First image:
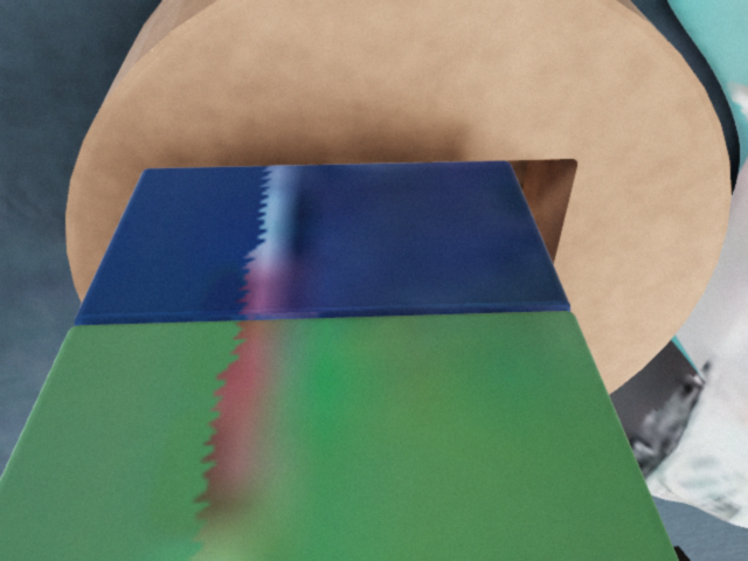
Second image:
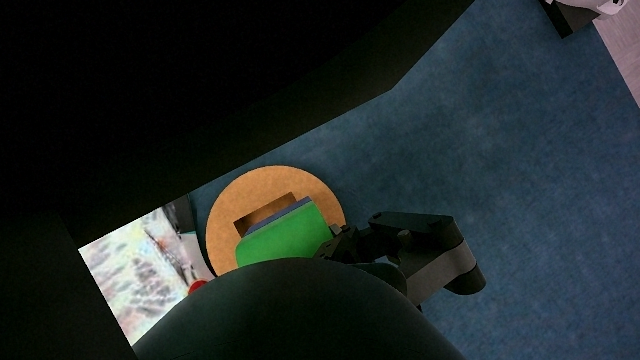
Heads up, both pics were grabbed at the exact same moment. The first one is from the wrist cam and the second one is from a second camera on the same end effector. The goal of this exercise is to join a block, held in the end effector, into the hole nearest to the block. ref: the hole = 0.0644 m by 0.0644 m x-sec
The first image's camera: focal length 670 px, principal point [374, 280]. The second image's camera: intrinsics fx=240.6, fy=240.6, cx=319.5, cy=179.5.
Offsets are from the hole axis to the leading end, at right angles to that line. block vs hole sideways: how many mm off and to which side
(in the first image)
13.9 mm, left
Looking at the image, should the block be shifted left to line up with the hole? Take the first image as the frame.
No
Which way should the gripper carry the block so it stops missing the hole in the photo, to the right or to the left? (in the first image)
It should carry it to the right.
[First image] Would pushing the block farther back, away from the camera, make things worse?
No
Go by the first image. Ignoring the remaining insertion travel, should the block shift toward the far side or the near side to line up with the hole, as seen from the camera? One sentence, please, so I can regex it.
It should shift toward the far side.
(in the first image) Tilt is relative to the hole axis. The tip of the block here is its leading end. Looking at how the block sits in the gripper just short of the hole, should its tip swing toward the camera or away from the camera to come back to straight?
Its tip should swing 4° toward the camera.
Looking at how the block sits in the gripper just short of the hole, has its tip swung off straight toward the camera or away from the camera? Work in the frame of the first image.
Its tip has swung 4° away from the camera.
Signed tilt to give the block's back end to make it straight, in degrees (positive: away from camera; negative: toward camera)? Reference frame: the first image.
+4°
